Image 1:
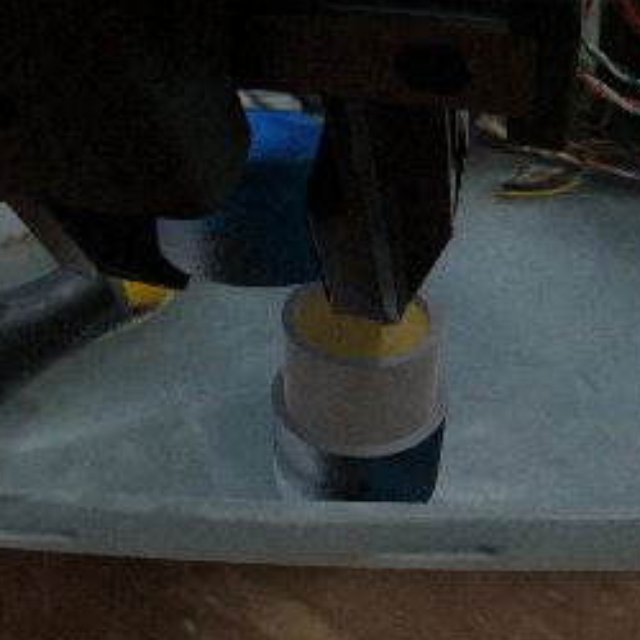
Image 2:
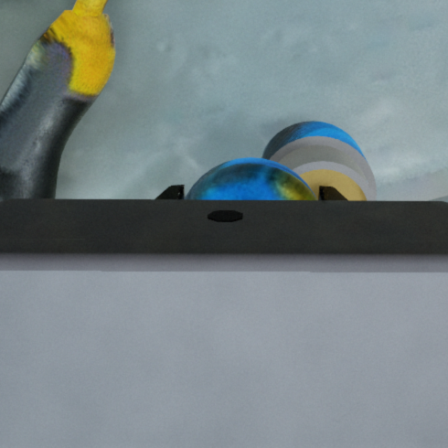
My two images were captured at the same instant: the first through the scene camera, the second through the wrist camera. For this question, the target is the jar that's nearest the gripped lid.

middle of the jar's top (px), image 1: (362, 314)
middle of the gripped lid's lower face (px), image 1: (260, 243)
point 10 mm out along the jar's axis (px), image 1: (362, 263)
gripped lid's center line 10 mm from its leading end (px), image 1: (259, 186)
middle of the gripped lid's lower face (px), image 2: (250, 230)
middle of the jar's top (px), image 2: (322, 215)
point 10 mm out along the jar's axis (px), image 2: (325, 229)
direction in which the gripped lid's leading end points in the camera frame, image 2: [-0.02, -0.01, 1.00]
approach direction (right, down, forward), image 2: [-0.01, -0.17, 0.99]
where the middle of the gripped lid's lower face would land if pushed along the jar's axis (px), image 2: (251, 214)
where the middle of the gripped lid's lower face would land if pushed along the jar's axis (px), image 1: (264, 298)
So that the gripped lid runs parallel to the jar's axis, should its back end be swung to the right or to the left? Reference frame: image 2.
left
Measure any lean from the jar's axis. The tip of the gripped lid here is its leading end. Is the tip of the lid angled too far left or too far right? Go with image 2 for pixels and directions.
Too far left
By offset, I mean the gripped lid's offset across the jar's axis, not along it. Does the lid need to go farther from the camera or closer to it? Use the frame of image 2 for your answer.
Farther from the camera, by 2 mm.
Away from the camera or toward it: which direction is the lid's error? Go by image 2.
Toward the camera.
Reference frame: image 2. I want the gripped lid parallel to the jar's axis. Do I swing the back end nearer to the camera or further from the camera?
further
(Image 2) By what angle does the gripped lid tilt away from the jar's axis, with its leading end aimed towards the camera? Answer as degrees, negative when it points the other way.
-9
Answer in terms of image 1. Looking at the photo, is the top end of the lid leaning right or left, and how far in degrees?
Right, 3°
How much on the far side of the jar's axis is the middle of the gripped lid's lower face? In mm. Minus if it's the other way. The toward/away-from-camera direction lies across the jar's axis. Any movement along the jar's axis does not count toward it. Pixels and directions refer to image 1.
5
